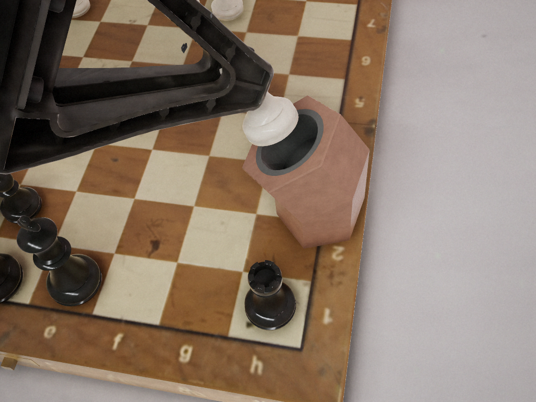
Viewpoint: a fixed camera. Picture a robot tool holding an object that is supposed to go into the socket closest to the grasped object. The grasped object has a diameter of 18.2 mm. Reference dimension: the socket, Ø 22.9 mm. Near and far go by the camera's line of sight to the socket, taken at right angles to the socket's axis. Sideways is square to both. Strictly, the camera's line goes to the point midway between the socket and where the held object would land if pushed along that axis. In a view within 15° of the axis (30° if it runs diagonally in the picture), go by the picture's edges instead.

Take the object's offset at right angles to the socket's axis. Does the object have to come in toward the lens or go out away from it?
out
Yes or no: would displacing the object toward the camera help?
No
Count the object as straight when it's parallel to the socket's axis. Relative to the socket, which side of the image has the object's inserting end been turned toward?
Left
